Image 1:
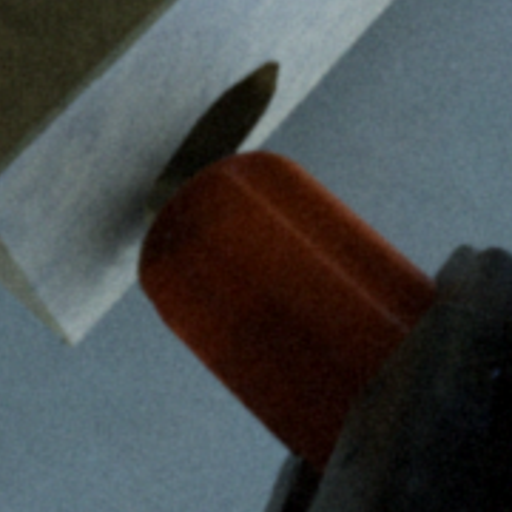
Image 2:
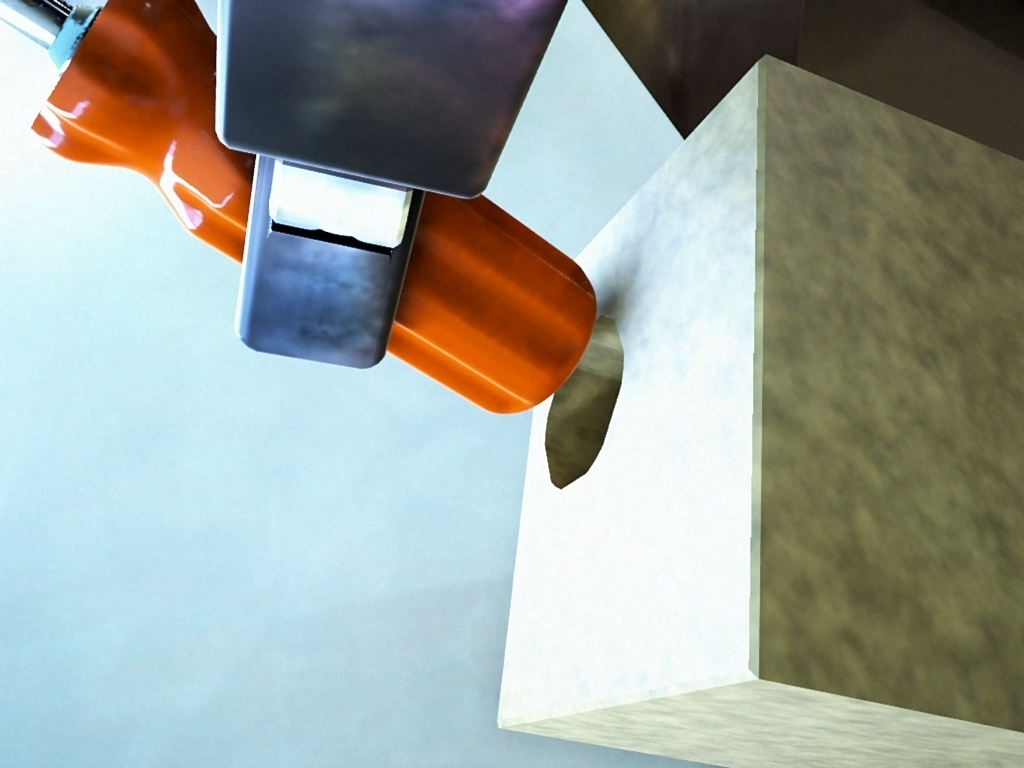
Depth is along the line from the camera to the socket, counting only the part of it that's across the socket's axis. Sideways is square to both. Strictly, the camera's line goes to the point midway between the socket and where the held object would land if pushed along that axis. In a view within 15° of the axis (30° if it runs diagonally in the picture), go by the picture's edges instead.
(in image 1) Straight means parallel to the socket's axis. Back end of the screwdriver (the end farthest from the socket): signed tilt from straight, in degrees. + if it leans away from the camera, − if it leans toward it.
-18°
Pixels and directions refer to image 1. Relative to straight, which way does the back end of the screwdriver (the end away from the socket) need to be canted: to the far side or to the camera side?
Far side
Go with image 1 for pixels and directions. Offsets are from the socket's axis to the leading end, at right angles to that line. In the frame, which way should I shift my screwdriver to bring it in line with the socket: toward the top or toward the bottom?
top
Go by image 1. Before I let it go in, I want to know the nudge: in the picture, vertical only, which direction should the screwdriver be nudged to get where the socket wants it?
Up
